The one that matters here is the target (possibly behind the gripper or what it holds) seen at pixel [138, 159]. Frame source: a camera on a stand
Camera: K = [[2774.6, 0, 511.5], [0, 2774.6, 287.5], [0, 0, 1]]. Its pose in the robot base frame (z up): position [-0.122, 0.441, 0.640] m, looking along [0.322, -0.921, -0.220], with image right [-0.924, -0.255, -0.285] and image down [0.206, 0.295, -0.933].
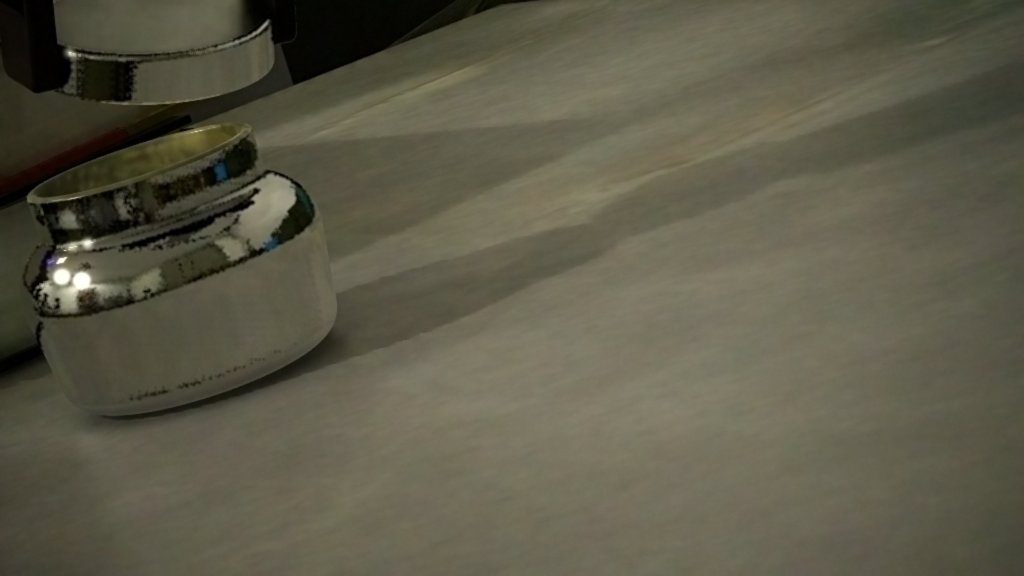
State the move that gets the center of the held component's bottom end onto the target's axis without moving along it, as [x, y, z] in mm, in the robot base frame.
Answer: [4.7, 17.8, 0.0]
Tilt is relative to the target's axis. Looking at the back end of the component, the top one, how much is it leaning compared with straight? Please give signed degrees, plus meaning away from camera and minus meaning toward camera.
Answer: -14°
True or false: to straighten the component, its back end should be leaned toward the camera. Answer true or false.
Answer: false
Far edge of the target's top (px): (134, 144)
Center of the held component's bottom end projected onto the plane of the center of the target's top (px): (179, 139)
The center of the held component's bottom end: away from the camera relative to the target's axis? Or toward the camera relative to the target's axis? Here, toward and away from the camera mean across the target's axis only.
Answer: Away
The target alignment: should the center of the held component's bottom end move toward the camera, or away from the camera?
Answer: Toward
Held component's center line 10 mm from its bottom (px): (152, 28)
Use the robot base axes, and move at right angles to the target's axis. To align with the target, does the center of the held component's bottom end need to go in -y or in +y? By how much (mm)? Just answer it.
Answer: +y, 18 mm
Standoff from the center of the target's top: 21 mm
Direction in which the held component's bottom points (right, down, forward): [0.00, 0.92, 0.40]
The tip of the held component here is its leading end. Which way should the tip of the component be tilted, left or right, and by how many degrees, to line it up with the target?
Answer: Right, 14 degrees
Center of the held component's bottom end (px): (154, 64)
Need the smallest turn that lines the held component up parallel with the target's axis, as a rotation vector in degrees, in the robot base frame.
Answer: [6, 18, 0]
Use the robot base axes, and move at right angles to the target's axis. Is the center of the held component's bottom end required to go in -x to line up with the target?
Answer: No
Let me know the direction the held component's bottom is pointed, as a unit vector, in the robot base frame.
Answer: [0.31, -0.10, -0.94]
